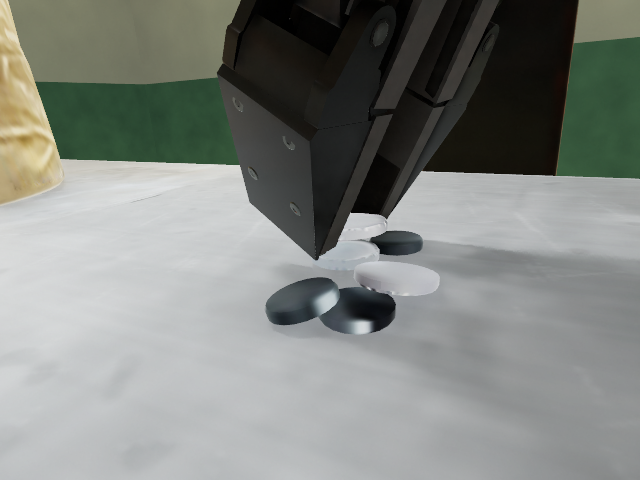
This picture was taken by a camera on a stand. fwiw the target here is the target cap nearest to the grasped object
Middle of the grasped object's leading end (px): (351, 230)
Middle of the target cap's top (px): (344, 248)
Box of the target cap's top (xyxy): [310, 237, 379, 260]
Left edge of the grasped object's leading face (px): (315, 232)
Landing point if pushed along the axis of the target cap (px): (351, 251)
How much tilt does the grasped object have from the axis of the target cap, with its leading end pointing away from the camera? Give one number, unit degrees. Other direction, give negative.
-3
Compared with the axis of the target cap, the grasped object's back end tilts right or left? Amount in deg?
Left, 2°
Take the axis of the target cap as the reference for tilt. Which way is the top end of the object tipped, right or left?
It's tipped left.
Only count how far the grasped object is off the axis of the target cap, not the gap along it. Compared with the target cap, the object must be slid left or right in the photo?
Left
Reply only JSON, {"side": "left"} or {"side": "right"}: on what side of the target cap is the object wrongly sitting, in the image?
{"side": "right"}
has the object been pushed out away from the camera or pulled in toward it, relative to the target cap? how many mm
pulled in toward the camera, 3.0 mm
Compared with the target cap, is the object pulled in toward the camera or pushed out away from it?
Pulled in
